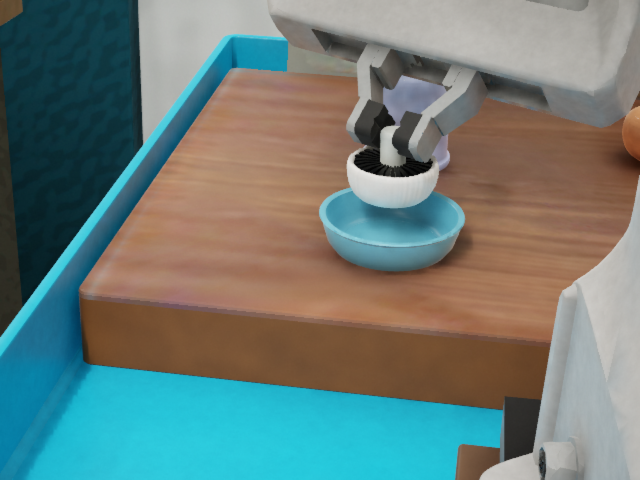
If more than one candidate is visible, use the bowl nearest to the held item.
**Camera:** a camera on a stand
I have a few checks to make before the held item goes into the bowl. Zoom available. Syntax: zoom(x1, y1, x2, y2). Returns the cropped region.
zoom(290, 110, 530, 350)
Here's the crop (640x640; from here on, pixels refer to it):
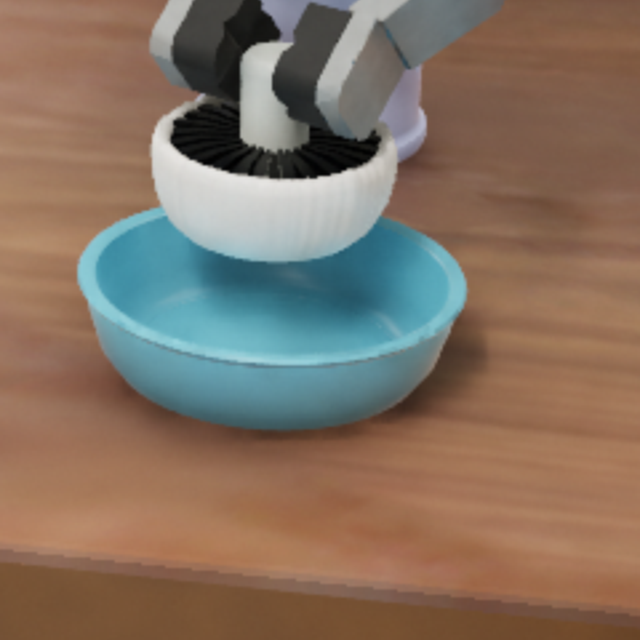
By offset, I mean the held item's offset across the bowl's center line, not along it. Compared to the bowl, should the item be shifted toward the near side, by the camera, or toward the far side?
Toward the near side, 8.9 mm.
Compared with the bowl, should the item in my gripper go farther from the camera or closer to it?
It should go closer to the camera.
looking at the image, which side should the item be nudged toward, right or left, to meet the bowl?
right
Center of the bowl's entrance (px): (272, 273)
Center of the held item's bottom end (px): (269, 227)
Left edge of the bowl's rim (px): (94, 263)
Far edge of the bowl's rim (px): (276, 202)
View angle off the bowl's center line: 65°
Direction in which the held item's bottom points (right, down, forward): [-0.02, 0.90, 0.44]
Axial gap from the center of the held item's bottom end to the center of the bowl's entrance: 5.5 mm
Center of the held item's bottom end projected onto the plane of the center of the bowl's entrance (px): (267, 253)
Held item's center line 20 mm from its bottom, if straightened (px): (275, 129)
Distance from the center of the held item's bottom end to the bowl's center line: 9.0 mm
